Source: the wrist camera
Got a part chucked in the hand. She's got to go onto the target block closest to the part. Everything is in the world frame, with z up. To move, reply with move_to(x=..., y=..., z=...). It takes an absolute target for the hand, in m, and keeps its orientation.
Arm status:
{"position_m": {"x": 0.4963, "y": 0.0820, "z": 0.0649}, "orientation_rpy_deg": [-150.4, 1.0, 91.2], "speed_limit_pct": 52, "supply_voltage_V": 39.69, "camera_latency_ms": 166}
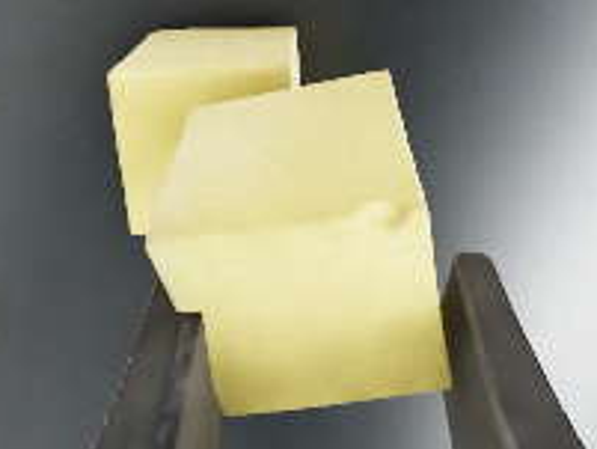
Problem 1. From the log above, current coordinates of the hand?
{"x": 0.4963, "y": 0.0820, "z": 0.0649}
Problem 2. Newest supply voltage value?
39.69 V
